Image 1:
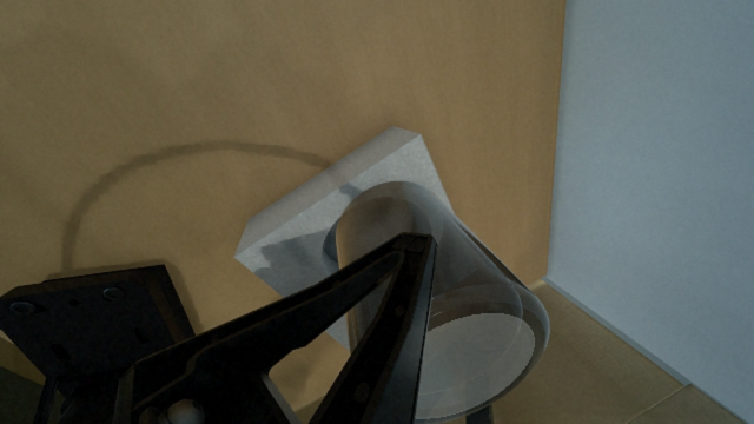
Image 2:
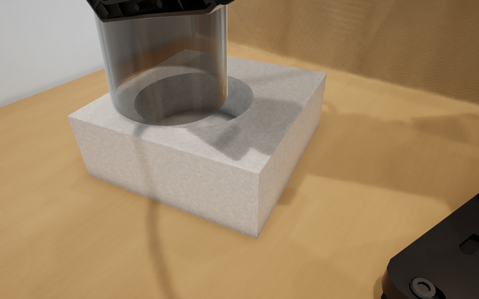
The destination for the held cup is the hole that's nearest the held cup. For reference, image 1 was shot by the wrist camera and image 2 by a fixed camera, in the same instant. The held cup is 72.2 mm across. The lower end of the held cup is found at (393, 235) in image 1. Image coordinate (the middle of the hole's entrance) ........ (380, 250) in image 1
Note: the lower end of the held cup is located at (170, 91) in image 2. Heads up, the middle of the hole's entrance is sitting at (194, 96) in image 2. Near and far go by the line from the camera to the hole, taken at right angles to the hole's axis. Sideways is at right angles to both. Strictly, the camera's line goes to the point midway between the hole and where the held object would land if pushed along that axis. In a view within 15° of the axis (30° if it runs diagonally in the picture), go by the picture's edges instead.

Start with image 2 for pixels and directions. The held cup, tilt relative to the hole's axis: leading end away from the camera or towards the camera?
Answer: away
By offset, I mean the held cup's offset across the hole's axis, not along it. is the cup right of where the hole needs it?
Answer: no
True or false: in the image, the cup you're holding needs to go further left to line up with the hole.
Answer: False
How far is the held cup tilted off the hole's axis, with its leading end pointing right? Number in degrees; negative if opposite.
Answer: -2.6
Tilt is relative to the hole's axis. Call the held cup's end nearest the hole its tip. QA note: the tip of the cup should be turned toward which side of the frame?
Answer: Right
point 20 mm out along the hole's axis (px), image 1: (390, 269)
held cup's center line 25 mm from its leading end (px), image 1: (404, 259)
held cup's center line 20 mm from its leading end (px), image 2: (167, 62)
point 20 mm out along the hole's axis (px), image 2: (191, 66)
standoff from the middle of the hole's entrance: 4.3 mm
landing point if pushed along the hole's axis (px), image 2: (171, 97)
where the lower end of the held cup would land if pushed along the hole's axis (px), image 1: (391, 232)
